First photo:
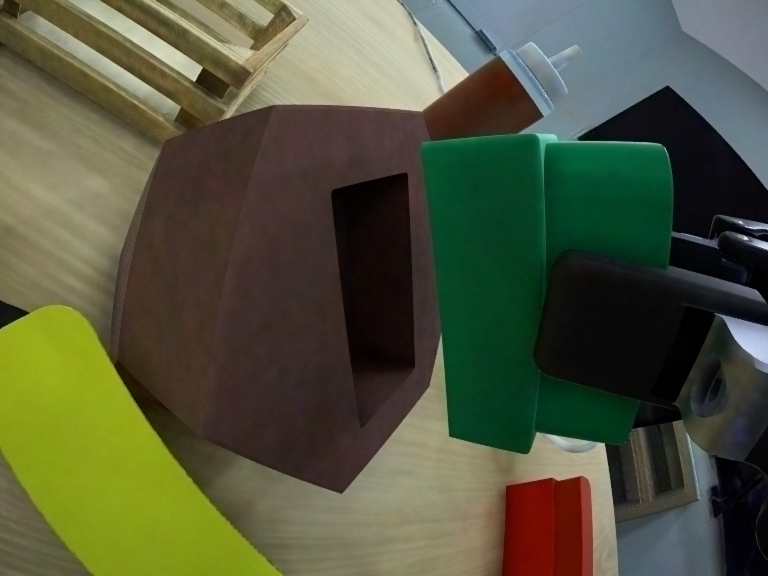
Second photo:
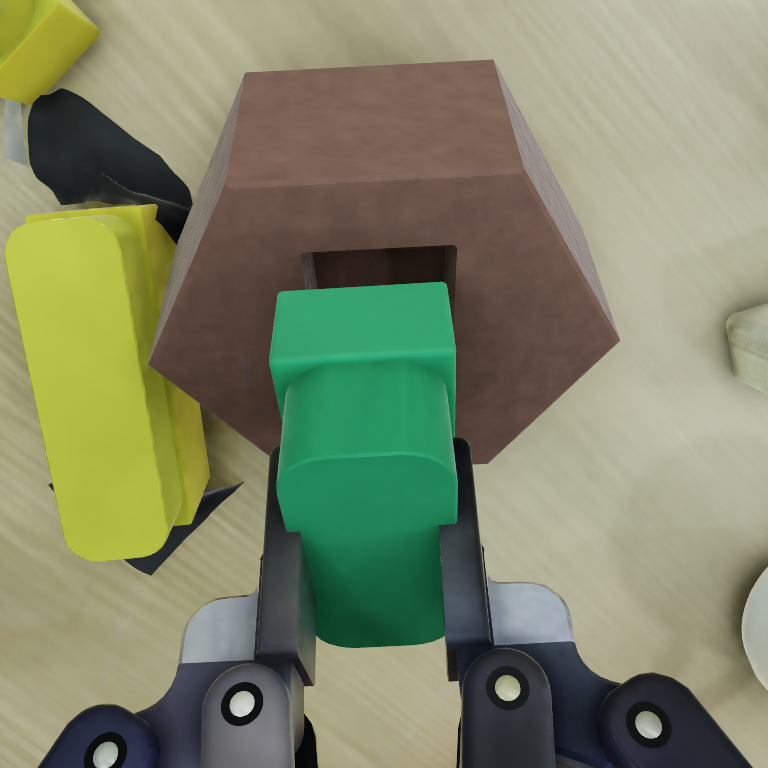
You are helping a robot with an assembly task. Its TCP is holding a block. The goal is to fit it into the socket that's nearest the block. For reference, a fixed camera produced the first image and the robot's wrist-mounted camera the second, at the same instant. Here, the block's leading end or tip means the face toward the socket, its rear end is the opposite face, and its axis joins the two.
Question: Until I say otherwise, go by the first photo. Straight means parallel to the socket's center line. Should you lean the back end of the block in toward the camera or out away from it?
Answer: away
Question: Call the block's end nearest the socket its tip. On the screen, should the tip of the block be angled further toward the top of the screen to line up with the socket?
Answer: Yes
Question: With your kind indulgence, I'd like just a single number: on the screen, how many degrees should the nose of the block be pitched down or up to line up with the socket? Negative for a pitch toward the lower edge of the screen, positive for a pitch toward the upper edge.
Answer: +4°
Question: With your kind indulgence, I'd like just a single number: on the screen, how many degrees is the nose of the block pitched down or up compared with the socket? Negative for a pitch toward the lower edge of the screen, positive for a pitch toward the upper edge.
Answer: -4°
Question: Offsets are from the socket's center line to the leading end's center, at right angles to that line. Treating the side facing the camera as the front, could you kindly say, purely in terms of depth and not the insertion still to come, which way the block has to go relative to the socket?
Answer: Toward the back
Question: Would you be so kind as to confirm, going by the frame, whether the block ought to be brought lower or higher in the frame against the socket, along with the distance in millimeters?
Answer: Lower, 7.5 mm
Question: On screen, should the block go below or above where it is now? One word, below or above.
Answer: below
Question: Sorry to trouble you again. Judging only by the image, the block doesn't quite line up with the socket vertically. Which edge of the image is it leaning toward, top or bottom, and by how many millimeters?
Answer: Top, 7.5 mm
